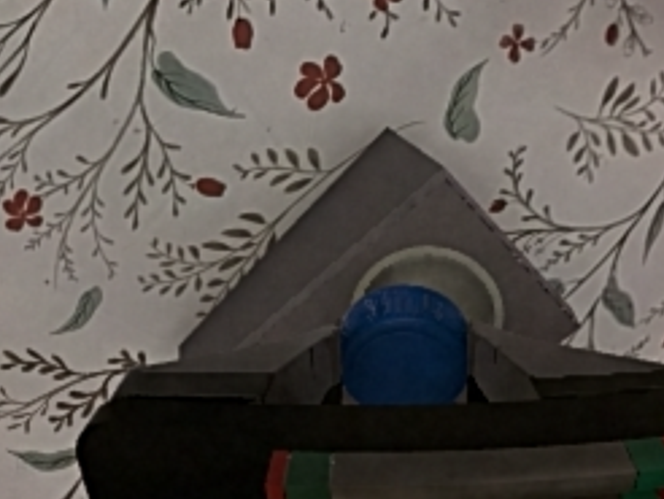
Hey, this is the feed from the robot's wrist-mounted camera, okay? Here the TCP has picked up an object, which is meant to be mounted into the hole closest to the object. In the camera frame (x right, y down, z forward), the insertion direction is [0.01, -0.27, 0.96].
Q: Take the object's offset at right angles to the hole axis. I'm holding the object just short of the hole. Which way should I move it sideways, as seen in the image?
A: Right.
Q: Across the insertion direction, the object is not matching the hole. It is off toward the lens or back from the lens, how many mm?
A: Toward the lens, 2.1 mm.
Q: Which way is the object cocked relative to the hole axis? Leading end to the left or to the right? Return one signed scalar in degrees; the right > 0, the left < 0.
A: -1
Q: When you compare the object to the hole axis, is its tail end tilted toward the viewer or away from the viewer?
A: Away
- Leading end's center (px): [404, 339]
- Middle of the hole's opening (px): [426, 318]
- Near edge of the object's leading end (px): [405, 284]
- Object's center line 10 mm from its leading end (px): [404, 365]
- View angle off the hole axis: 26°
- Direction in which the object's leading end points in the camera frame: [0.00, -0.42, 0.91]
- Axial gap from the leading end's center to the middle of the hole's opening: 15.8 mm
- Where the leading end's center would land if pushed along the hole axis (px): [406, 310]
